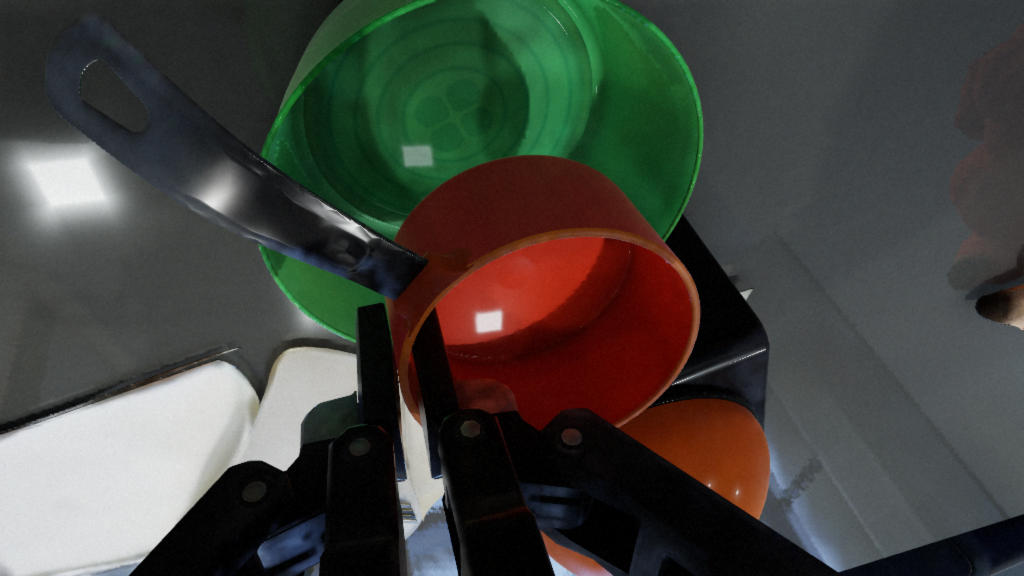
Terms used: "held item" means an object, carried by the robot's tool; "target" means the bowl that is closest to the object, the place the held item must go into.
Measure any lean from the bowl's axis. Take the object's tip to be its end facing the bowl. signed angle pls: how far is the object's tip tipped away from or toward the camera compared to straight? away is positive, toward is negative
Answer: +7°
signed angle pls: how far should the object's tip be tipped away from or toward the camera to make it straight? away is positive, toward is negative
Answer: -7°
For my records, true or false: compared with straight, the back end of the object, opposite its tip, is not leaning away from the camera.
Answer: True
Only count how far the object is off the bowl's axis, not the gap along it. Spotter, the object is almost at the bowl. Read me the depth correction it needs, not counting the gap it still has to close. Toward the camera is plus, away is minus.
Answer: +14 mm
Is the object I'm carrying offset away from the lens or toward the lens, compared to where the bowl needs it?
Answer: It's offset away from the lens.
